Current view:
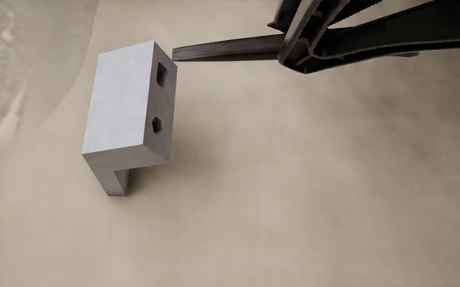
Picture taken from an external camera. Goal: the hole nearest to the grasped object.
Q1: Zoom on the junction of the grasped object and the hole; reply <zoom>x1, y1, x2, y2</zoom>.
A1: <zoom>100, 10, 240, 150</zoom>
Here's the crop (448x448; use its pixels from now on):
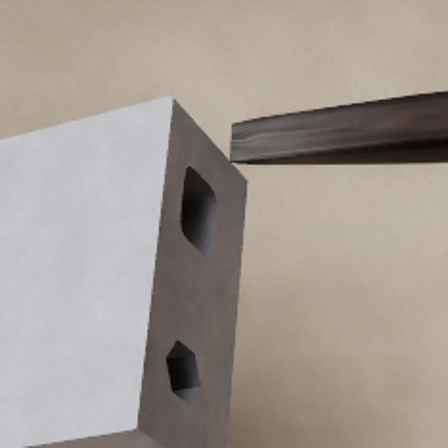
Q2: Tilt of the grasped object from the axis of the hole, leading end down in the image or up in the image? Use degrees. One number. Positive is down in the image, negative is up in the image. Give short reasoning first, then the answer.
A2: Leading end at (231, 143)
20 mm back along its center line: (396, 130)
If it were straight, that would be at (385, 105)
The difference has a component of 26.4 px down in the image
At about 8.89 px/mm, that's 26.4 / 8.89 = 3.0 mm
Its tail end leans asin(3.0 / 20) = 9° that way, so its leading end points up in the image
Final answer: -9
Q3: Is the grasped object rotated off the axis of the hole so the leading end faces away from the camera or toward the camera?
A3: toward
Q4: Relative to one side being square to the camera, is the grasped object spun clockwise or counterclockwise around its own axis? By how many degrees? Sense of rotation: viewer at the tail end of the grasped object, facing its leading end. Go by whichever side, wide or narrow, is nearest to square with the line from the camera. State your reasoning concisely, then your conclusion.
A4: Across its leading end, its midline runs from (230, 163) to (232, 123)
Square to the camera, that would run from (233, 166) to (228, 119)
So it's rolled about 31° clockwise
Final answer: clockwise, 31°
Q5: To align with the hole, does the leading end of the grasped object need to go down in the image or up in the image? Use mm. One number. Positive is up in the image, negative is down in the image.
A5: -7.1
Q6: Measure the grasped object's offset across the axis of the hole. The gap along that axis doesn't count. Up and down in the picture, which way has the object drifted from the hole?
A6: Up
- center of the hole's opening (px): (199, 212)
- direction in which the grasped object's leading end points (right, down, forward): [-0.99, 0.04, 0.14]
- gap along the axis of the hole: 6.4 mm
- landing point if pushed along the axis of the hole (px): (184, 154)
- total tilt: 14°
